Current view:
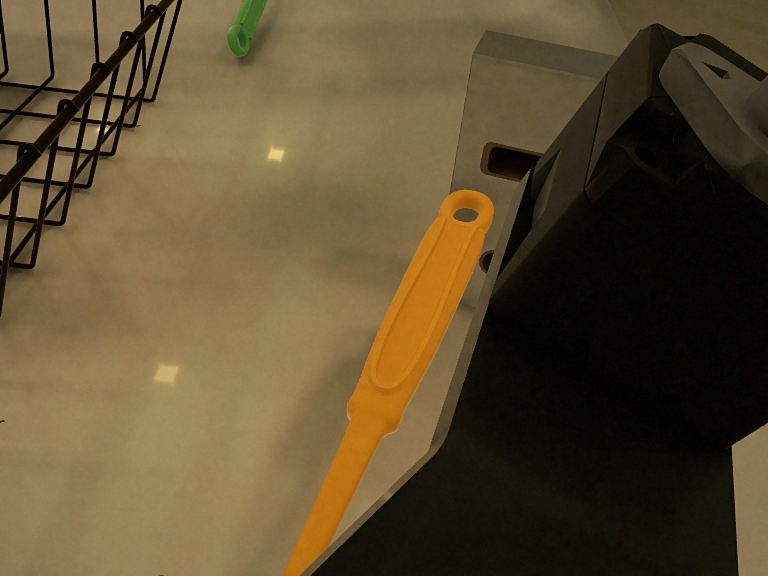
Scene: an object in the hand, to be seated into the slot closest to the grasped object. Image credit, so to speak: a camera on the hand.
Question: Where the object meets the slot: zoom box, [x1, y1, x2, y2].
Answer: [390, 90, 630, 330]
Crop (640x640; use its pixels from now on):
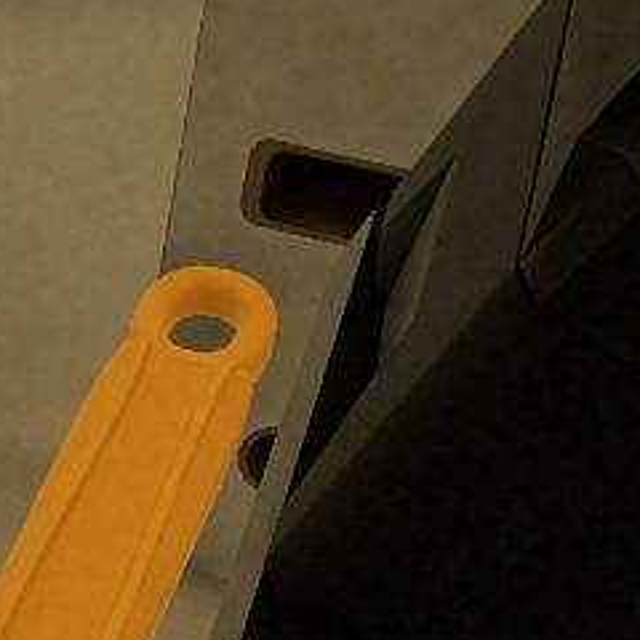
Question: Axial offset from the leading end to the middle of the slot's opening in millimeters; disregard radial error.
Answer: 25 mm
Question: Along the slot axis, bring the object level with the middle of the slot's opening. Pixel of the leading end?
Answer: (262, 193)
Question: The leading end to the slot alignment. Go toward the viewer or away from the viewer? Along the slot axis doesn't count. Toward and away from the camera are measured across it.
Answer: toward
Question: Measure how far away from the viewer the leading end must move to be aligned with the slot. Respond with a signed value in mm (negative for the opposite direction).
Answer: -3
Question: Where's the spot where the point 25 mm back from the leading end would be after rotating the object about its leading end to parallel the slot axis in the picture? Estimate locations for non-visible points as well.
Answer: (182, 388)
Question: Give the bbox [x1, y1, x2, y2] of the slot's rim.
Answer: [259, 152, 428, 249]
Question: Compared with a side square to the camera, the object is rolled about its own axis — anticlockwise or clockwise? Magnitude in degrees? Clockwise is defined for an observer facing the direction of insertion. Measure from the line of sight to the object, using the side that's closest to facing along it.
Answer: 12° anticlockwise
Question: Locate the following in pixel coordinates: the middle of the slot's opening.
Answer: (342, 201)
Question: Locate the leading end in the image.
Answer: (225, 284)
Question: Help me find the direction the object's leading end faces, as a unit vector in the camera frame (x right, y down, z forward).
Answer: [0.33, -0.62, 0.71]
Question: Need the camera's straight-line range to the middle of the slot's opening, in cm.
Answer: 28.4 cm
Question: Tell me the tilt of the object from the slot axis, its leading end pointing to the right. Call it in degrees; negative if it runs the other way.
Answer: 2
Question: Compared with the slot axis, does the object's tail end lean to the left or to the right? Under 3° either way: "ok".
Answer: ok
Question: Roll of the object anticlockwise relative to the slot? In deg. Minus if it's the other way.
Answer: 0
